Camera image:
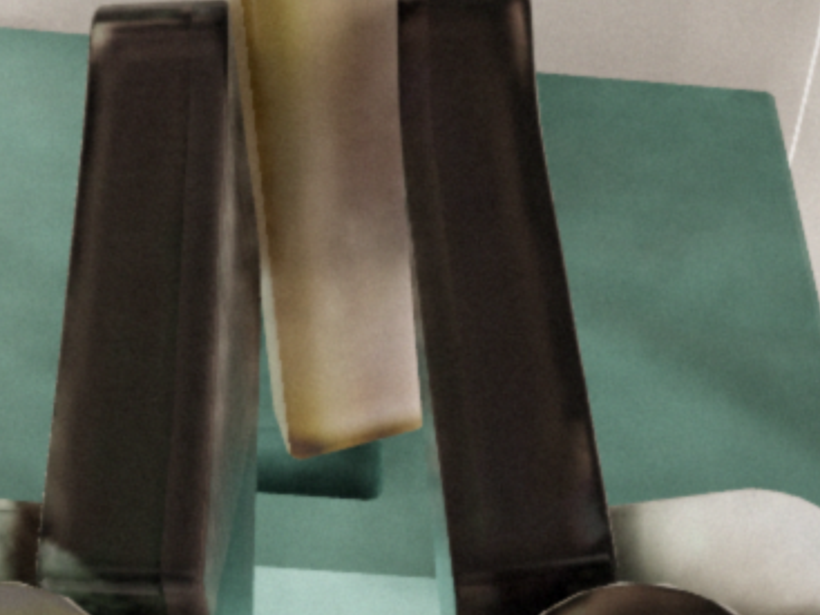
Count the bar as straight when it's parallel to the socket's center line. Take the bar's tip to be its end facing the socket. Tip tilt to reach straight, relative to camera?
14.4° toward the camera.
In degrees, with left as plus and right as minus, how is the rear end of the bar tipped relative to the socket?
+6.4°
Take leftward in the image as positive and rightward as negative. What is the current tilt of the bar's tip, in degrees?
-6.4°
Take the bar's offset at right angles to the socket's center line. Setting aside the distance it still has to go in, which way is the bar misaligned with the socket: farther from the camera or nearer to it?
Nearer
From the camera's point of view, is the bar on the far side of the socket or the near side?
The near side
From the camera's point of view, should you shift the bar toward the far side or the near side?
The far side
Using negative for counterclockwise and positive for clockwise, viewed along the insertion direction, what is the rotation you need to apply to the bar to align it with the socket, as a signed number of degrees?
+16.8°
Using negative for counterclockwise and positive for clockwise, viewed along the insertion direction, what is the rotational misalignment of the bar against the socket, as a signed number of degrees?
-16.8°
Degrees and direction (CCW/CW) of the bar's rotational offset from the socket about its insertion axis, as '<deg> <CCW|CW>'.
16.8 CCW
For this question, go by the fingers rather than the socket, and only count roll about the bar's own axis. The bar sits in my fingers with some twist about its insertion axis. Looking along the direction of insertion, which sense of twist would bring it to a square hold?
Clockwise
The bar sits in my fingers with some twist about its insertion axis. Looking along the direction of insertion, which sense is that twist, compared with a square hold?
Counterclockwise
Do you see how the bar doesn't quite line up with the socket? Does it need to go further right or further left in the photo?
It needs to go further left.
